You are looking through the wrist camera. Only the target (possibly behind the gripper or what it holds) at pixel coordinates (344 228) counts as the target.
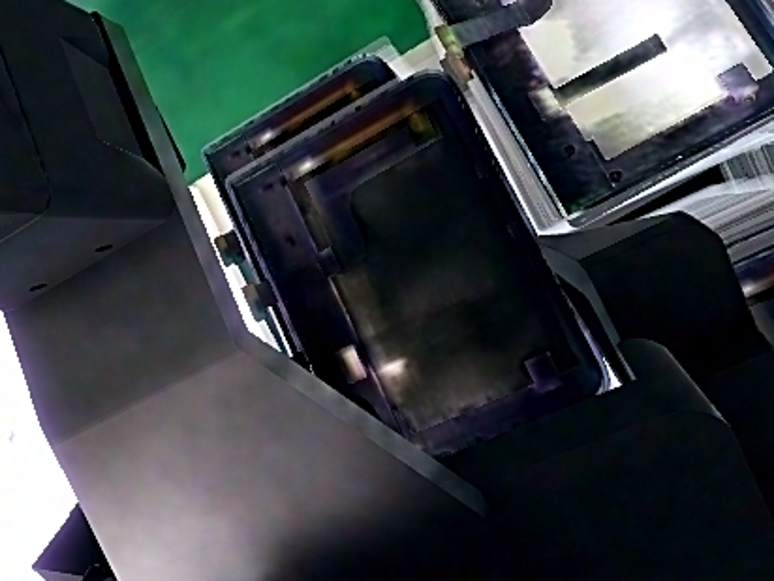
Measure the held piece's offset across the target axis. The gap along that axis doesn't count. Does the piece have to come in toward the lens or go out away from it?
out
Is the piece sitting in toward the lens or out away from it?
in
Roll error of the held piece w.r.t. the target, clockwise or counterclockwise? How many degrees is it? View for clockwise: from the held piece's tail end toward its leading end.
Clockwise, 0.1 degrees
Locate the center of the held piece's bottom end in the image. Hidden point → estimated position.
(409, 276)
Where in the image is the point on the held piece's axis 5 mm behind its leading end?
(406, 278)
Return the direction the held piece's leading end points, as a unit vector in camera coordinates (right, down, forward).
[0.24, 0.03, 0.97]
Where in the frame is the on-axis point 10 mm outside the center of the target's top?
(335, 228)
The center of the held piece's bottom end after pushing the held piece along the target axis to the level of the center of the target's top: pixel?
(419, 271)
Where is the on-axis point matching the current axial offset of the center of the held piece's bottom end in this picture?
(327, 228)
